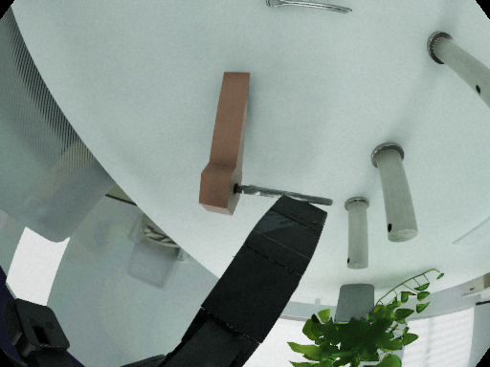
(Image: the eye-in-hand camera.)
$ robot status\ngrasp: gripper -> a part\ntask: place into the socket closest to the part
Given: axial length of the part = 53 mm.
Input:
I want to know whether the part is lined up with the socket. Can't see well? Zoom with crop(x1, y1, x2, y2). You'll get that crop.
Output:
crop(210, 140, 310, 240)
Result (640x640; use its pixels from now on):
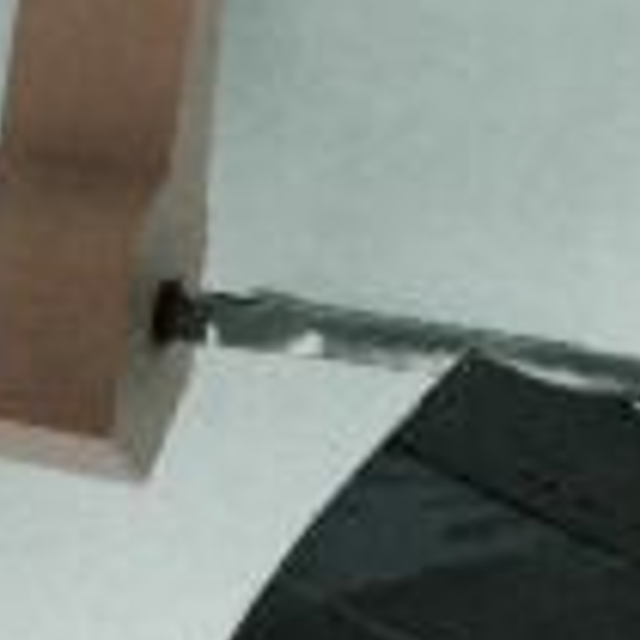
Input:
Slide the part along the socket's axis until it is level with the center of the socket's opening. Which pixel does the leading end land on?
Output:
(158, 310)
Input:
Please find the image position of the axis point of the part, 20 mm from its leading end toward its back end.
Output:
(398, 346)
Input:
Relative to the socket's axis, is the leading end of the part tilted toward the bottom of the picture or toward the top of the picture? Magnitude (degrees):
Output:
0 deg
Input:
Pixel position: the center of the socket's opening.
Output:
(166, 315)
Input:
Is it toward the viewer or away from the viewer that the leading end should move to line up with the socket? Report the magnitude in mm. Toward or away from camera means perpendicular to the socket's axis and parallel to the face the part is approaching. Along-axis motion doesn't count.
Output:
Hard to tell from this view: probably between 1.0 mm toward and 9.0 mm away. A closer look or another angle would help.
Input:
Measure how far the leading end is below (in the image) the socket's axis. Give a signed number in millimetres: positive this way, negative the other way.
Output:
-0.3
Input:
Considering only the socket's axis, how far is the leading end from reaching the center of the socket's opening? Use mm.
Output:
1.1 mm
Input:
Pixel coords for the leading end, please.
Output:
(170, 312)
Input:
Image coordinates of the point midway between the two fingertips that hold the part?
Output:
(611, 394)
